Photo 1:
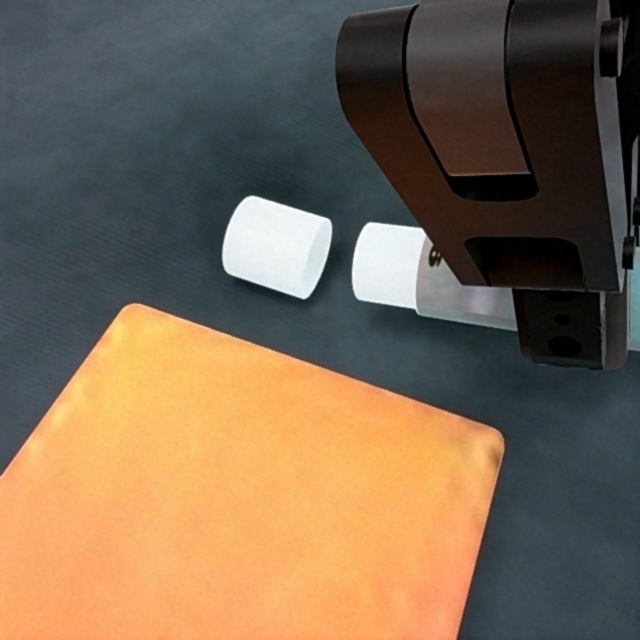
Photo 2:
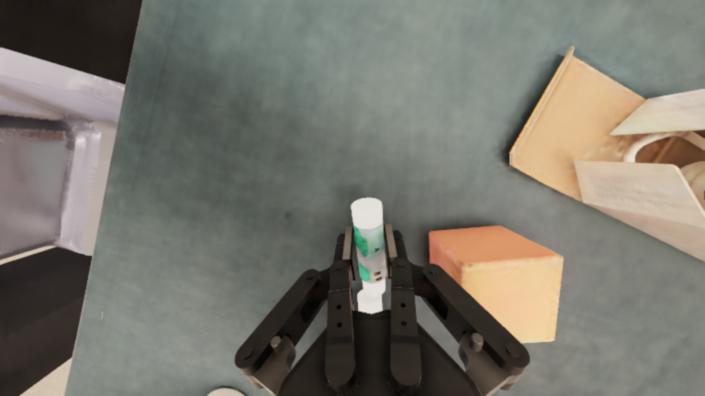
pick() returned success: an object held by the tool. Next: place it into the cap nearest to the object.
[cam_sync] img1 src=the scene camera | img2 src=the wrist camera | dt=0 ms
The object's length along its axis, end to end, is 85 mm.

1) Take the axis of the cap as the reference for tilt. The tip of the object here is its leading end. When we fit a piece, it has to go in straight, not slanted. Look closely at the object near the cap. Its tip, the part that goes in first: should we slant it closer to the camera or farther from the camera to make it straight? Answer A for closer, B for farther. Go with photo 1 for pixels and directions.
A

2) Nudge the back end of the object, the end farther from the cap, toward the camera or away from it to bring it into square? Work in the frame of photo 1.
Away from it

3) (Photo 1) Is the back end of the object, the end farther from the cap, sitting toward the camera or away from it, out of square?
Toward the camera

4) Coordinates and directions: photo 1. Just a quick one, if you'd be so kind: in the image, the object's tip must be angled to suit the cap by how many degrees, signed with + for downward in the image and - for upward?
-9°

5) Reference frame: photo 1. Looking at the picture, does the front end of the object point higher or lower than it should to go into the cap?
lower

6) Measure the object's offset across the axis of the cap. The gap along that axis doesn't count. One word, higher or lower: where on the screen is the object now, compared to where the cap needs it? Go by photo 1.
higher

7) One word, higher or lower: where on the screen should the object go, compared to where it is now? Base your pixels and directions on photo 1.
lower

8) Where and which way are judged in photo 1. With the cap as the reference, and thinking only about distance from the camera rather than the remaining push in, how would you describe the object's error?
Closer to the camera than the target

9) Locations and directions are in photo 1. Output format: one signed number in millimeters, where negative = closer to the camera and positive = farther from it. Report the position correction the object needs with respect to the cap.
11.9

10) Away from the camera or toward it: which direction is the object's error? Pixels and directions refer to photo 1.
Toward the camera.
